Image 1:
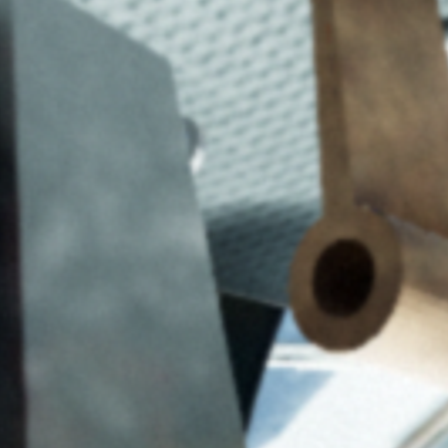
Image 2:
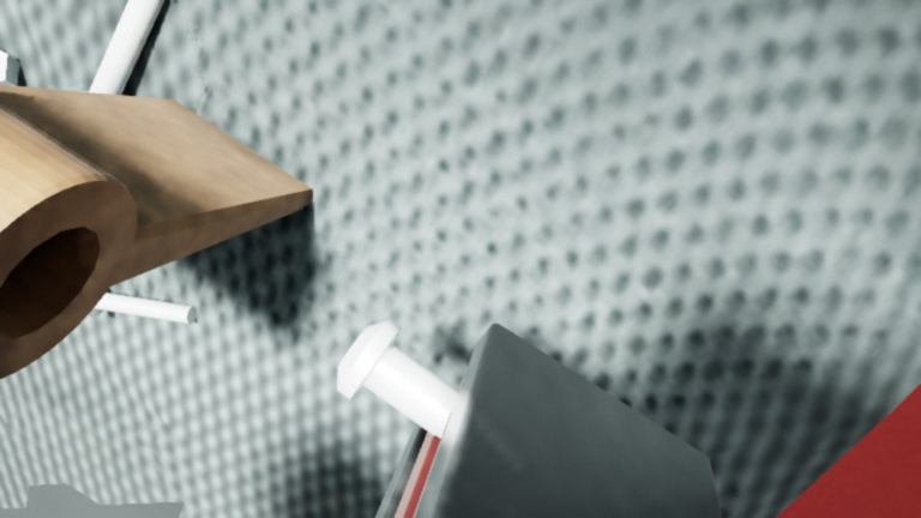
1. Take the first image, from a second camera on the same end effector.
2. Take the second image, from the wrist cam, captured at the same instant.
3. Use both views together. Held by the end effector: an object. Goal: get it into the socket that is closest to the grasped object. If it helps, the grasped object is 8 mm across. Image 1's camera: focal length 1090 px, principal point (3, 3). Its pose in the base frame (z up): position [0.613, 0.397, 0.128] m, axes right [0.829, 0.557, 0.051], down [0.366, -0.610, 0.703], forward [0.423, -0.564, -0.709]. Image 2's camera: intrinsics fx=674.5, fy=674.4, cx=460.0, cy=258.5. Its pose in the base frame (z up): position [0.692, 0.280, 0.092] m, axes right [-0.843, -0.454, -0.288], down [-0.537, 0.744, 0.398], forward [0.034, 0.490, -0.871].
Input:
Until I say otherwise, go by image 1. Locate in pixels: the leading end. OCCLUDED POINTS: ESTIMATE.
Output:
(191, 153)
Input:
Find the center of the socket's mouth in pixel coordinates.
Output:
(342, 277)
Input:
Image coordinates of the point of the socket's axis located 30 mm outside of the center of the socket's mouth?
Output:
(161, 210)
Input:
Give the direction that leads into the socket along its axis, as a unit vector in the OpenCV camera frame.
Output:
[0.83, 0.37, 0.42]
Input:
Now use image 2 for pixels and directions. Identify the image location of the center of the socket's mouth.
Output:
(48, 283)
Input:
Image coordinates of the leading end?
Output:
(353, 347)
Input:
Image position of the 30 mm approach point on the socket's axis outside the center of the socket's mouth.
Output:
(371, 494)
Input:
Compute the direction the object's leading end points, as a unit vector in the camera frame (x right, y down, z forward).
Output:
[-0.82, -0.58, 0.02]
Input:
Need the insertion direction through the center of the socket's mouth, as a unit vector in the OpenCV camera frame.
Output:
[-0.84, -0.54, 0.03]
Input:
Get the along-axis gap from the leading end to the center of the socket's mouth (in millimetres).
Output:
21.8
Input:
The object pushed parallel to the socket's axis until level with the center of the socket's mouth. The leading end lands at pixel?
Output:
(156, 219)
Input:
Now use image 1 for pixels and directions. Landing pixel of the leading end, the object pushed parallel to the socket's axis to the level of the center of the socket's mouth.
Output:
(313, 202)
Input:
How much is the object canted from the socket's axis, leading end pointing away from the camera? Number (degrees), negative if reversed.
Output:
2
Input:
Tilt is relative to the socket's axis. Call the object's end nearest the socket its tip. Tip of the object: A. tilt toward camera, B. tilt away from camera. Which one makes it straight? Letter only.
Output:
A
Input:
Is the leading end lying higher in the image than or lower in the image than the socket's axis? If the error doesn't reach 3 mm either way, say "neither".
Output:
higher
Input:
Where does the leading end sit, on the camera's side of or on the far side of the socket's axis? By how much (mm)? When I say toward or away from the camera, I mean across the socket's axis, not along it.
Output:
9.3 mm to the far side
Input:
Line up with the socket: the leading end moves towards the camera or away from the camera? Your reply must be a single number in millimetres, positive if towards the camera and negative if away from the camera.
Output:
9.3
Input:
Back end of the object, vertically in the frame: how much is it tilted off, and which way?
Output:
2°, up
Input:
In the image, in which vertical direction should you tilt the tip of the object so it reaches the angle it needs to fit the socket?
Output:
Up
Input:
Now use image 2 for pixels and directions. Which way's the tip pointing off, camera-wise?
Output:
Toward the camera.
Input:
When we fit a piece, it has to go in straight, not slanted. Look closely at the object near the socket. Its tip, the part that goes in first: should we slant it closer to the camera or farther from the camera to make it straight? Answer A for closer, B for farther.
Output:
B
